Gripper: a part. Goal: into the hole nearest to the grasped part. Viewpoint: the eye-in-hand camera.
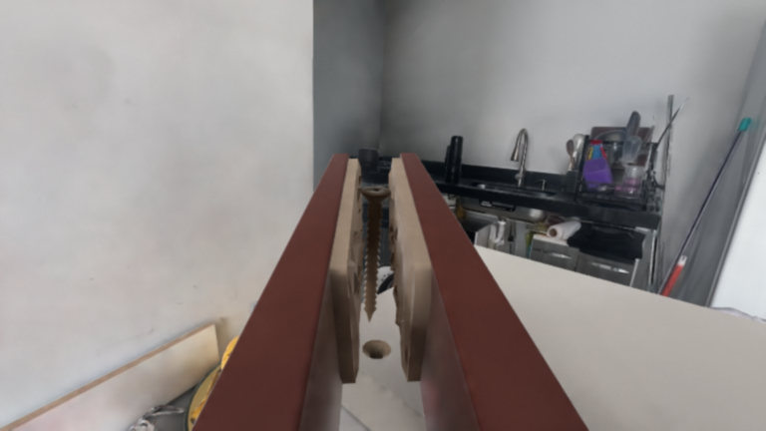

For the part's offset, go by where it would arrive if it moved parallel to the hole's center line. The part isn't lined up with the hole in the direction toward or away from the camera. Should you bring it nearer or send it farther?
Nearer
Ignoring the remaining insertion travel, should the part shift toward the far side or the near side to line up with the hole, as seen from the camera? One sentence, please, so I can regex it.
It should shift toward the near side.
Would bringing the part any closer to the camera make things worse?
No
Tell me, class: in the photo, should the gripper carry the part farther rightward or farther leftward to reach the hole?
It should carry it farther rightward.
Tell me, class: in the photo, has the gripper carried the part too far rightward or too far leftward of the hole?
It has carried it too far leftward.
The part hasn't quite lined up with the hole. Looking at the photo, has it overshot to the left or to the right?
It has overshot to the left.
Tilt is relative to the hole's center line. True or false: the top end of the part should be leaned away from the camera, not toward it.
True
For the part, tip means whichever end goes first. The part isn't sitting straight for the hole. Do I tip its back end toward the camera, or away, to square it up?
Away
